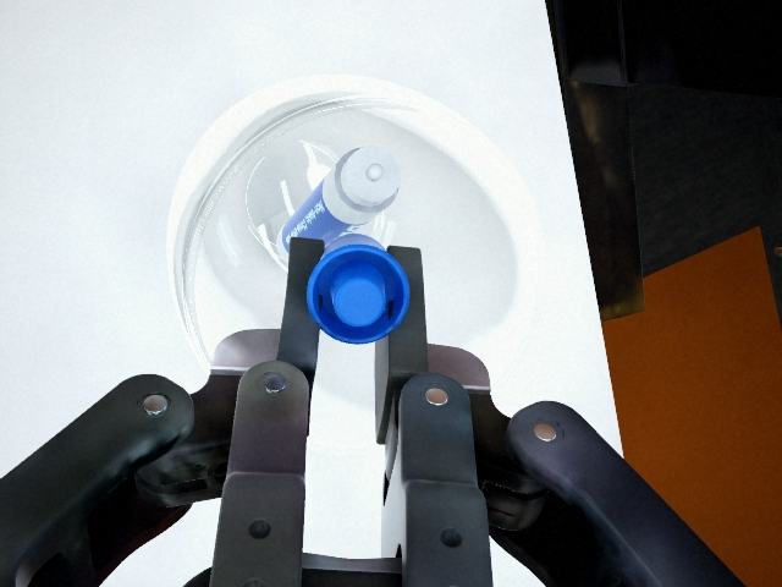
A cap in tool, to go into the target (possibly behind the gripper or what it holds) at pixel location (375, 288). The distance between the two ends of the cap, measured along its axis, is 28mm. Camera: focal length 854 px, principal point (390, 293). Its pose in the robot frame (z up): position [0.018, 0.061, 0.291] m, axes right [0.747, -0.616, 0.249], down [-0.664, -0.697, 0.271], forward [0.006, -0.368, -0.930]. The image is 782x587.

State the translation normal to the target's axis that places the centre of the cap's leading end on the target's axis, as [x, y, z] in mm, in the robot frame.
[0.7, -7.7, 0.0]
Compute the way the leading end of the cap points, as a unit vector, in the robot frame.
[0.11, -0.15, -0.98]
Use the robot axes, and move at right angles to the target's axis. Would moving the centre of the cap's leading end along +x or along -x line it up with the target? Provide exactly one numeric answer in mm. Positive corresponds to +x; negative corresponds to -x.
0.7
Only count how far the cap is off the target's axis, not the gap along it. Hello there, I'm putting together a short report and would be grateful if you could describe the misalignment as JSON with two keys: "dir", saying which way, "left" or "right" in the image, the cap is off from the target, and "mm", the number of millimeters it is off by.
{"dir": "left", "mm": 5.5}
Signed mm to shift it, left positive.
-5.5 mm
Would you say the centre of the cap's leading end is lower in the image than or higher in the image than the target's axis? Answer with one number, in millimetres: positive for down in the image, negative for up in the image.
-5.5
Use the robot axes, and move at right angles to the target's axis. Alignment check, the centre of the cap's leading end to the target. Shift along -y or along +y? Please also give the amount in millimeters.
7.7 mm -y
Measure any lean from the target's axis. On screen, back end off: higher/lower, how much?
Higher, 3°
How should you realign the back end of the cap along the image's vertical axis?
Tilt it down
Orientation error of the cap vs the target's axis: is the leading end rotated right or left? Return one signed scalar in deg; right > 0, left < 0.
10
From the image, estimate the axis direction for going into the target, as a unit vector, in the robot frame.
[0.00, 0.00, -1.00]
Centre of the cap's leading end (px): (354, 269)
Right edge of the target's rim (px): (540, 277)
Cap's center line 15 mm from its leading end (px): (357, 286)
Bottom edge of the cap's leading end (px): (355, 305)
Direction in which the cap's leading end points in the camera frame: [-0.07, -0.23, 0.97]
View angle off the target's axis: 21°
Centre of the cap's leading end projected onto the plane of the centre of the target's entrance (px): (351, 265)
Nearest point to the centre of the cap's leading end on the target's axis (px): (379, 293)
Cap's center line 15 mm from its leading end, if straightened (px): (370, 288)
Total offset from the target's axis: 7.8 mm
